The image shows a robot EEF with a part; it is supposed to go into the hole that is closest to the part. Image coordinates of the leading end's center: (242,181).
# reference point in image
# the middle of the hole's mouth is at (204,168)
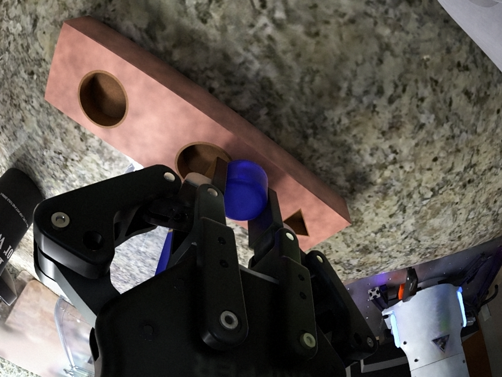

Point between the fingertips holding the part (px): (238,186)
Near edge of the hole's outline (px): (209,145)
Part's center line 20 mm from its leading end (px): (239,201)
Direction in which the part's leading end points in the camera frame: [0.05, -0.56, 0.83]
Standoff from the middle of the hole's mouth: 4.6 mm
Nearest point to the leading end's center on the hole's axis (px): (202,173)
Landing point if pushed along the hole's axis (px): (243,176)

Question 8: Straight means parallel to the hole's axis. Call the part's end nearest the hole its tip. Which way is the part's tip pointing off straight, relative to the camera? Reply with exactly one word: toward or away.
away
